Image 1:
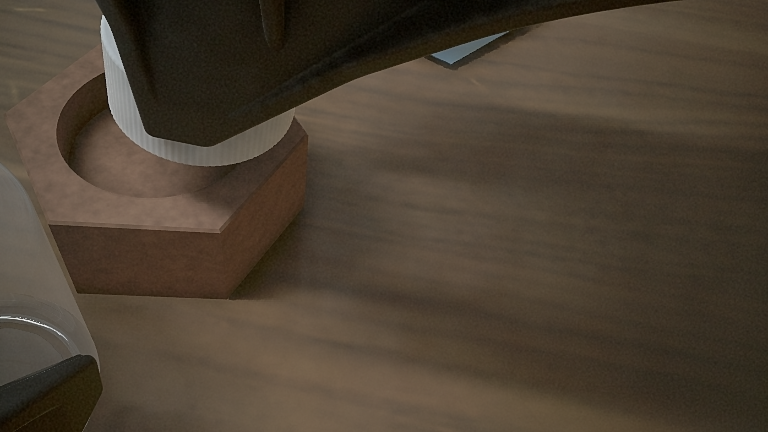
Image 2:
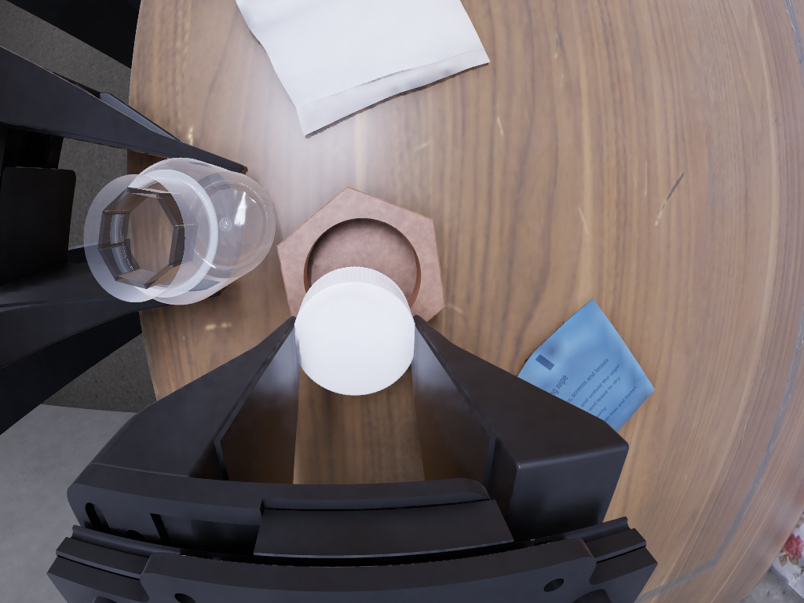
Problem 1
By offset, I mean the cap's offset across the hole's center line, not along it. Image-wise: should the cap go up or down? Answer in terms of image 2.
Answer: Up
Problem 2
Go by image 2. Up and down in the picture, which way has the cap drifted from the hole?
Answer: Down
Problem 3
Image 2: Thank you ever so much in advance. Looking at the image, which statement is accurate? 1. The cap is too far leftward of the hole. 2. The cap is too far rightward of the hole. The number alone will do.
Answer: 1
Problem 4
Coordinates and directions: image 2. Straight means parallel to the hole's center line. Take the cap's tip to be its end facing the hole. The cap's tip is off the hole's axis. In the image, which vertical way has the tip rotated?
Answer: Up
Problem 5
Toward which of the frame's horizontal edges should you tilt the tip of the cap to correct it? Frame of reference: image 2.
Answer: Toward the bottom edge
